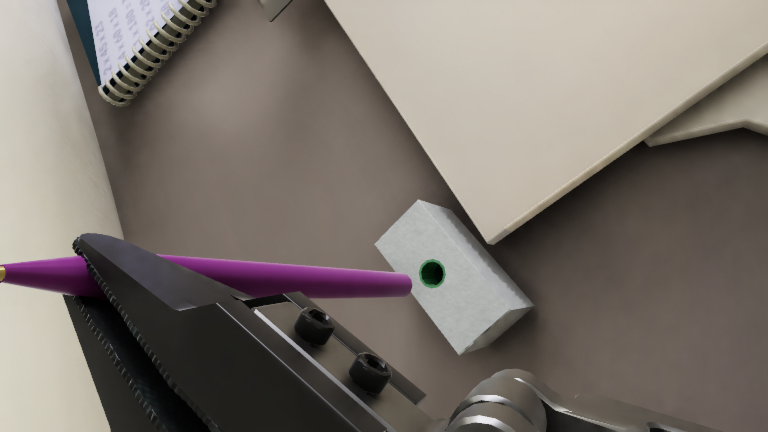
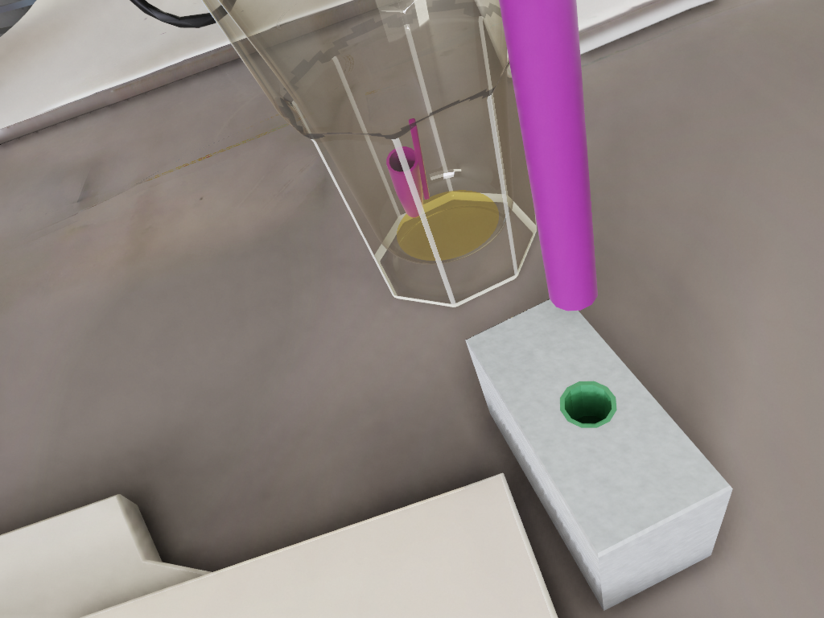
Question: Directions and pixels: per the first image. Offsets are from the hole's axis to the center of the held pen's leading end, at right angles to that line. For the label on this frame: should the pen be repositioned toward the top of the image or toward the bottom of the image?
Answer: Top
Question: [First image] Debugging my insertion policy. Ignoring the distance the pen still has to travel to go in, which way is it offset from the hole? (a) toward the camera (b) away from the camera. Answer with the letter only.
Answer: a
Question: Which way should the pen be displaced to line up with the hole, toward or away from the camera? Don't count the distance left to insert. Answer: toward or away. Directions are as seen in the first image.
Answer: away
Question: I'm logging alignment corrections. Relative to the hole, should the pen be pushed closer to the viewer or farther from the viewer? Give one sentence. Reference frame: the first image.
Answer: It should be pushed farther from the viewer.
